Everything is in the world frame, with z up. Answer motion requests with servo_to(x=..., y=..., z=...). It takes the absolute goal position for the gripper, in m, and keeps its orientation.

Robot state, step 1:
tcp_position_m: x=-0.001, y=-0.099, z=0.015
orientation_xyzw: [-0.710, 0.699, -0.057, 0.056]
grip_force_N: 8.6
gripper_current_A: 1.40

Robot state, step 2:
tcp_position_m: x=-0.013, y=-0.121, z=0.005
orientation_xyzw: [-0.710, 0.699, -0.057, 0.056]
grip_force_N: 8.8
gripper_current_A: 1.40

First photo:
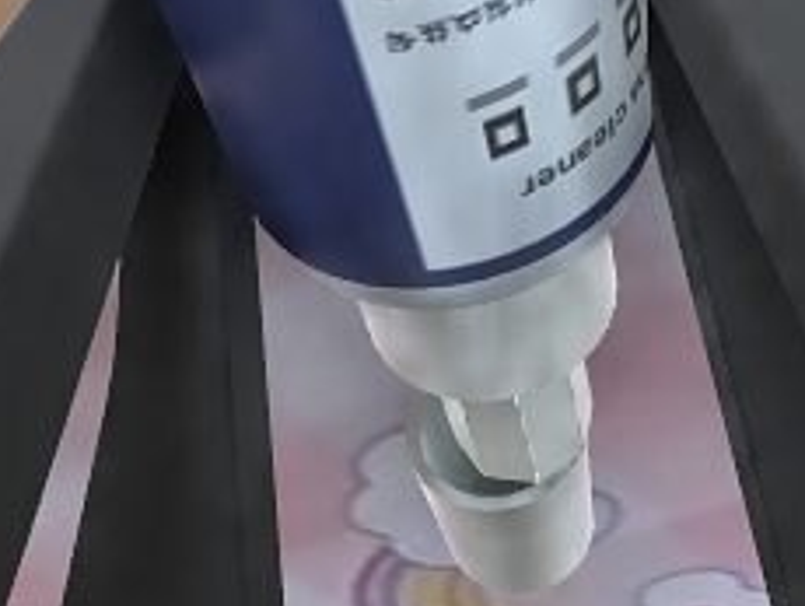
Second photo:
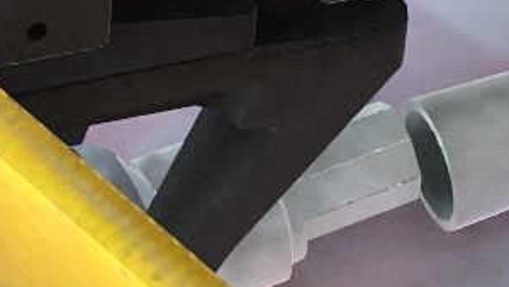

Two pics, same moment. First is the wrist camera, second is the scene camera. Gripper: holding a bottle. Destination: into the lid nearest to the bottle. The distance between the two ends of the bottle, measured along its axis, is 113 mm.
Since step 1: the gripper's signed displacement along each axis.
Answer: x=-0.012, y=-0.022, z=-0.010
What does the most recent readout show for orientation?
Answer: [-0.710, 0.699, -0.057, 0.056]
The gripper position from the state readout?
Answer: x=-0.013, y=-0.121, z=0.005
